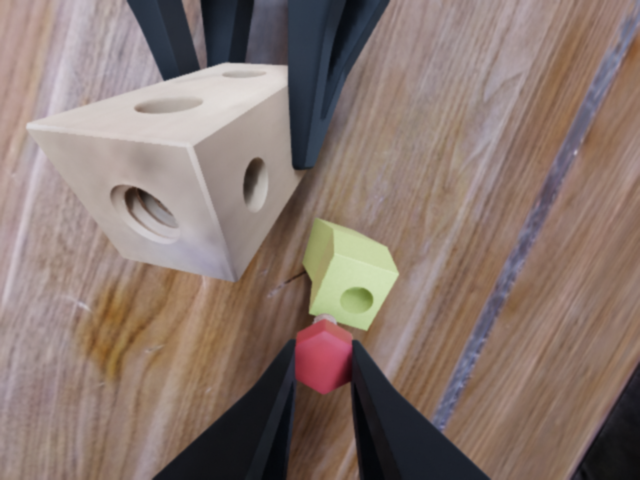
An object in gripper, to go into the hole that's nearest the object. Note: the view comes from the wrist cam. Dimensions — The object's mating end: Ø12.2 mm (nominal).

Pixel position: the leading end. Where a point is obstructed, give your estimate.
[324, 324]

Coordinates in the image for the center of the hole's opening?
[356, 300]

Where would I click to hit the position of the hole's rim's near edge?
[356, 286]

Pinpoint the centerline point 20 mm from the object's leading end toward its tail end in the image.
[324, 345]

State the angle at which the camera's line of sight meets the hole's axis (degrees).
39

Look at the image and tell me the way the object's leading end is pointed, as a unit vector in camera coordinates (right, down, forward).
[0.03, -0.12, 0.99]

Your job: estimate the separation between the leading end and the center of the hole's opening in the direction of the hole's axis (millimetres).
4.7

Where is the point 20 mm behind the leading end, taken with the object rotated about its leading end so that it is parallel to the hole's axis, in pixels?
[323, 357]

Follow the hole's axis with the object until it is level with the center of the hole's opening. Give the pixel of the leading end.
[324, 317]

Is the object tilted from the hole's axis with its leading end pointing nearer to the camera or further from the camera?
Further

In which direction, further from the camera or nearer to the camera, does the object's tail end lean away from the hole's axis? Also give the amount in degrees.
18° nearer

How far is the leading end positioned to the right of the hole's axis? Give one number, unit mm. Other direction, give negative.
-16.6

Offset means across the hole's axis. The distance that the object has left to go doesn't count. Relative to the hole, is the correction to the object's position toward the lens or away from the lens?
Toward the lens
